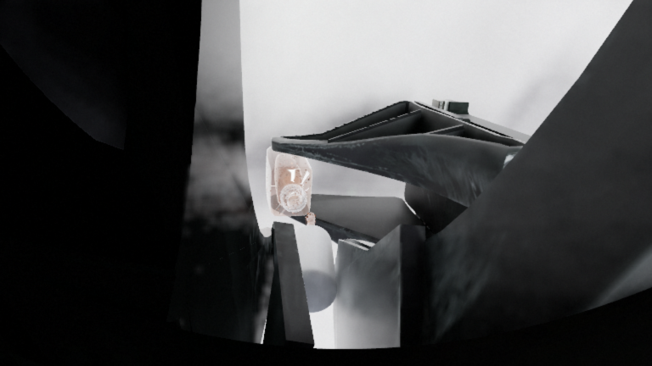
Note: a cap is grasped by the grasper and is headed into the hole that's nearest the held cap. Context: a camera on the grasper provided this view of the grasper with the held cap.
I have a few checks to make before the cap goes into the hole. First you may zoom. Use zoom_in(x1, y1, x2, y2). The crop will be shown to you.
zoom_in(260, 160, 360, 260)
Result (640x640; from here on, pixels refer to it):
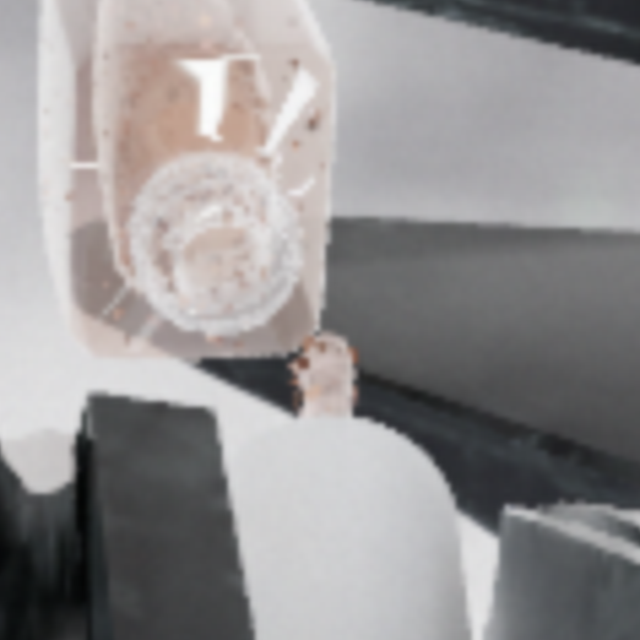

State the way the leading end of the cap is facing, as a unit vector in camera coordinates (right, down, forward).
[-0.04, -0.32, 0.95]

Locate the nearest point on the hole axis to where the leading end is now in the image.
[242, 329]

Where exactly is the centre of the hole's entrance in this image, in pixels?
[223, 268]

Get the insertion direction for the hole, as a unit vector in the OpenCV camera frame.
[-0.20, -0.35, 0.92]

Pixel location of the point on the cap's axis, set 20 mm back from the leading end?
[325, 496]

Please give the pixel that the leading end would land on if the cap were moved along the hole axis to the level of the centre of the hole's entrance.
[300, 294]

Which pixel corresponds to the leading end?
[324, 356]

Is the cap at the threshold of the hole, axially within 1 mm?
no

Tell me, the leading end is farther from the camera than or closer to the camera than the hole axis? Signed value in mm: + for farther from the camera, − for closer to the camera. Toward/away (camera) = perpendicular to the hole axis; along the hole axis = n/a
3.9

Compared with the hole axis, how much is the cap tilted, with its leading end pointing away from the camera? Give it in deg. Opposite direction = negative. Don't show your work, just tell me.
4

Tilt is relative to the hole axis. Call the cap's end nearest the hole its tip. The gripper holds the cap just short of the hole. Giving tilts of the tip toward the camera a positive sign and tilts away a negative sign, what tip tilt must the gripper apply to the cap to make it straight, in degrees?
+4°
